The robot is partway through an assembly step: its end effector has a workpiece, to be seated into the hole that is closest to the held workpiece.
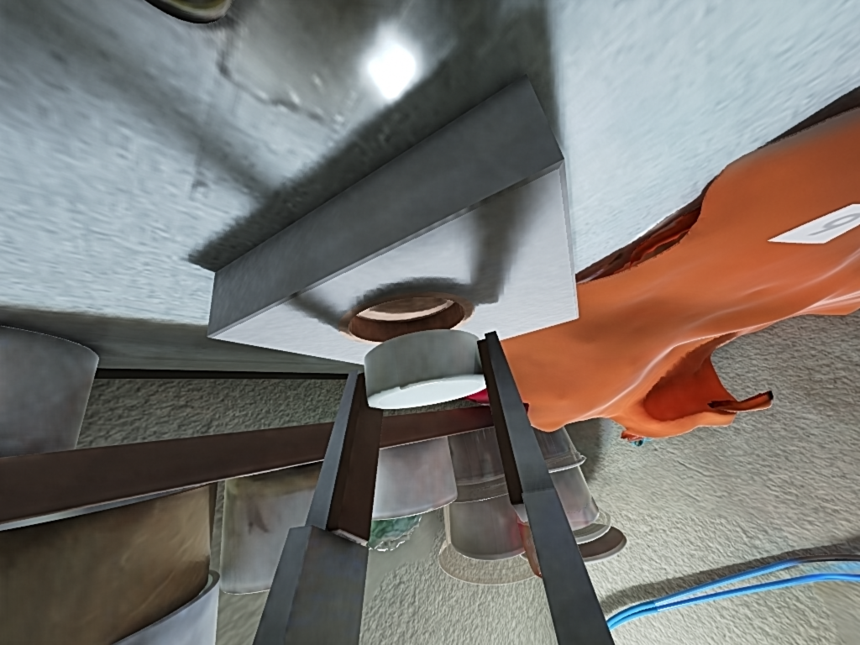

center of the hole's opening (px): (408, 323)
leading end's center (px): (422, 351)
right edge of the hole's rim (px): (464, 315)
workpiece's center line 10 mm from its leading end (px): (427, 379)
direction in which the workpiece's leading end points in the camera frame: [-0.17, -0.90, 0.40]
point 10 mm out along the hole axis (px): (411, 349)
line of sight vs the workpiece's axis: 72°
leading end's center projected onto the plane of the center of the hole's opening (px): (418, 322)
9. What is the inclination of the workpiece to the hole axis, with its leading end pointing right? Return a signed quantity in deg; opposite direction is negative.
-1
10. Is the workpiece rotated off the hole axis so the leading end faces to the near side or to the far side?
far side
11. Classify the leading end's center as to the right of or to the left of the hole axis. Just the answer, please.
right
